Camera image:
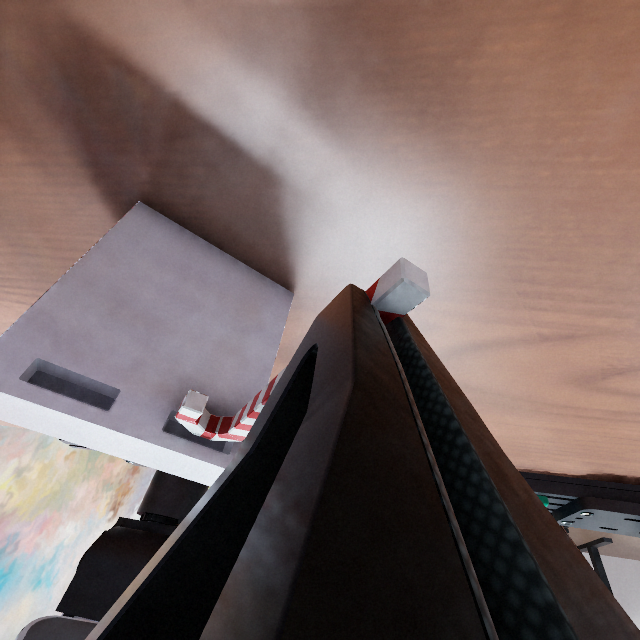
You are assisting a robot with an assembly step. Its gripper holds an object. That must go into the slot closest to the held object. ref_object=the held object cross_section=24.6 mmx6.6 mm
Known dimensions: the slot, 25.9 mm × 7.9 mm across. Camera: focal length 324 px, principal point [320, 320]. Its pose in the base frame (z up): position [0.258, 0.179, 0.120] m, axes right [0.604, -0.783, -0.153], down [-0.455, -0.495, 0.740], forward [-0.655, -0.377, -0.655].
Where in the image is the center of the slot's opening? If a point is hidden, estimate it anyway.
[201, 432]
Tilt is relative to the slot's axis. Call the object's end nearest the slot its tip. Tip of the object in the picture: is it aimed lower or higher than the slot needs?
lower
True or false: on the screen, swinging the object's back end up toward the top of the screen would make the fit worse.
True
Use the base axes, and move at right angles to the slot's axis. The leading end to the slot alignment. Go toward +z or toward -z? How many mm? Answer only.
1.5 mm +z
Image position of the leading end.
[205, 429]
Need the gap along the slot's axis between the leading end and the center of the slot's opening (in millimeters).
1.0
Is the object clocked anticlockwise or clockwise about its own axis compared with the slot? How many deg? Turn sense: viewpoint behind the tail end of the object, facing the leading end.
0.2° anticlockwise
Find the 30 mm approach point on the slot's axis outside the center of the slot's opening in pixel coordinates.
[232, 408]
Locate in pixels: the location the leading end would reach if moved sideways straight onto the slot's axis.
[201, 432]
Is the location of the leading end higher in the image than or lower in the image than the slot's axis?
higher
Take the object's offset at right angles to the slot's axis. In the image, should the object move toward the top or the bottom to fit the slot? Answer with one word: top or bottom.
bottom
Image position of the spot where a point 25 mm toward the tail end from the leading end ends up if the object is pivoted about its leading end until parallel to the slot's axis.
[231, 409]
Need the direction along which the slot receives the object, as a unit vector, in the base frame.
[-1.00, -0.04, 0.00]
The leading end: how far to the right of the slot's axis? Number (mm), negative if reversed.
1.0
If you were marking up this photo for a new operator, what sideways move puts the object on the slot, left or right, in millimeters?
Left, 1.0 mm
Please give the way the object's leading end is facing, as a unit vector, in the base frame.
[-0.99, -0.10, 0.04]
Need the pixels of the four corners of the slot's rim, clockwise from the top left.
[171, 409], [236, 434], [229, 455], [161, 430]
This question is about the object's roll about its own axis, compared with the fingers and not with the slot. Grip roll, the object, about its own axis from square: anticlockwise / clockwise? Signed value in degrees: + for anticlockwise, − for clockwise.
1.1
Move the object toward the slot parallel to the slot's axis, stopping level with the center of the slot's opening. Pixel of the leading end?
[204, 429]
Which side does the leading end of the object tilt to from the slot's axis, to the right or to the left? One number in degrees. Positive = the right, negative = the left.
2.6
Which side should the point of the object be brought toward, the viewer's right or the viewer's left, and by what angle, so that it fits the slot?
The viewer's left, 2.6°
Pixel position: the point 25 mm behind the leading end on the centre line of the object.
[228, 404]
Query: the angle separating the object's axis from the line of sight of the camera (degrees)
22.7
